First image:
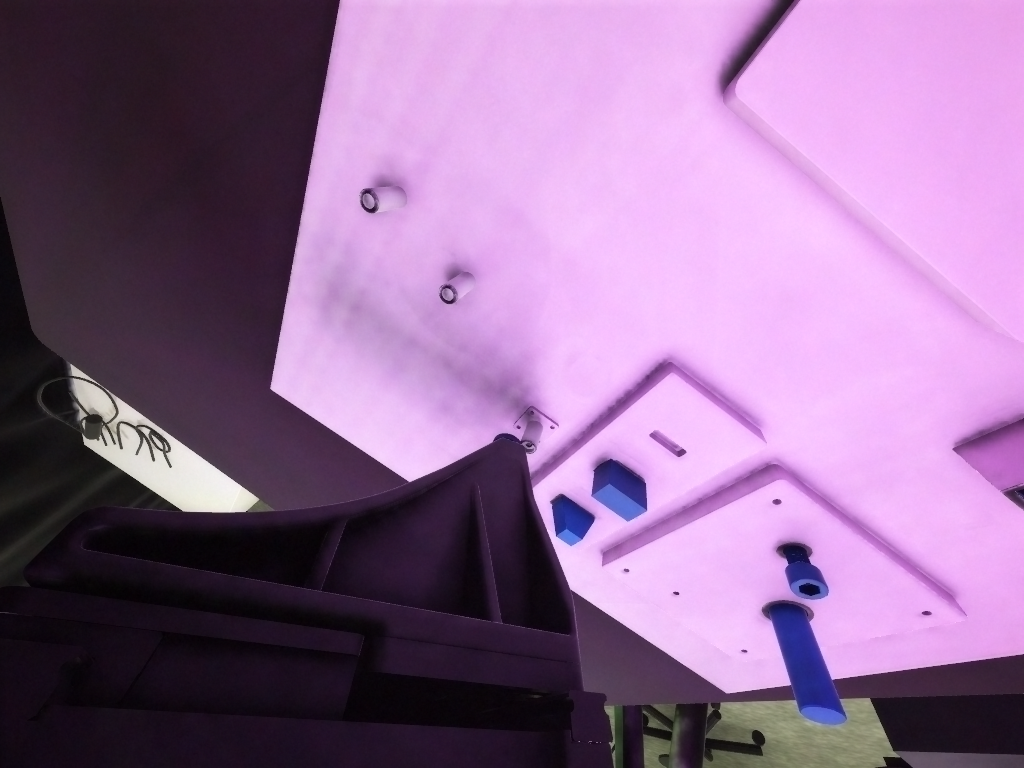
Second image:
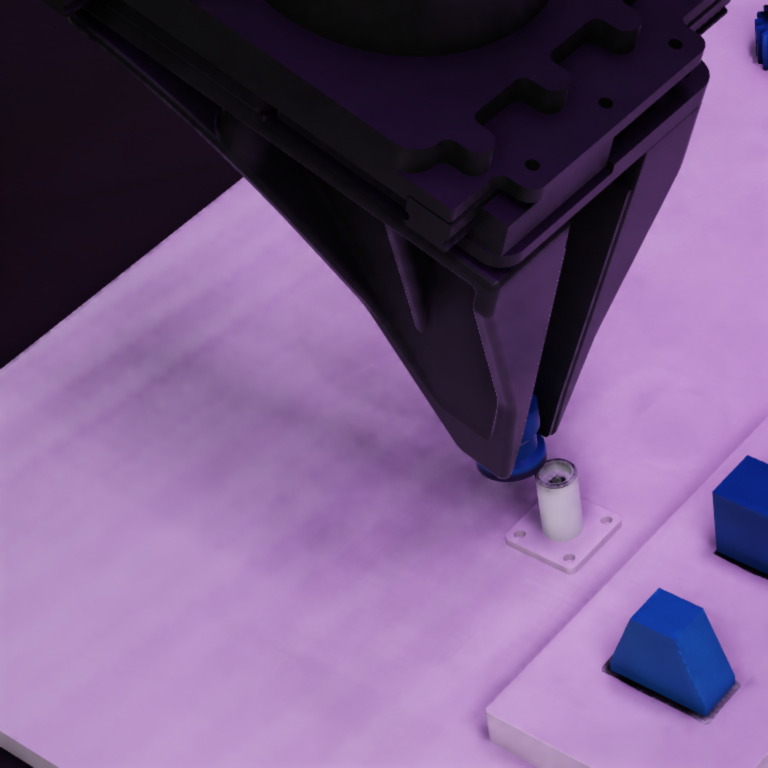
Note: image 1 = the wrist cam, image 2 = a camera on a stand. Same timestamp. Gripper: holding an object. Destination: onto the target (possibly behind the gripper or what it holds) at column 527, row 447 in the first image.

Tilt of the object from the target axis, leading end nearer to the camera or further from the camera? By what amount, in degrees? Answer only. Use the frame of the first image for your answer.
further, 1 deg
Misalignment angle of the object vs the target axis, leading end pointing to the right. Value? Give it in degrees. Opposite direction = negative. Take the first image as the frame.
1
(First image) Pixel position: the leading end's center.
(508, 444)
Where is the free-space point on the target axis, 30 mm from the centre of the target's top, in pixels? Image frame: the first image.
(509, 498)
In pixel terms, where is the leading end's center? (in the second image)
(511, 459)
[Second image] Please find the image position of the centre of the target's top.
(555, 472)
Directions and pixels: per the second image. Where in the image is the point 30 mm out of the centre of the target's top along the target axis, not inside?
(540, 356)
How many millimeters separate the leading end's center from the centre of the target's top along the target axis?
2 mm
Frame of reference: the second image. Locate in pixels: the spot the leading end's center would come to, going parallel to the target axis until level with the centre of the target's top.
(512, 467)
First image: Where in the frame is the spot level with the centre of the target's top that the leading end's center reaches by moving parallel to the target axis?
(509, 441)
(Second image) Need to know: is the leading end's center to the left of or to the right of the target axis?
left
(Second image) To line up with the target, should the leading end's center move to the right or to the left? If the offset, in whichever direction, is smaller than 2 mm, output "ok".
right
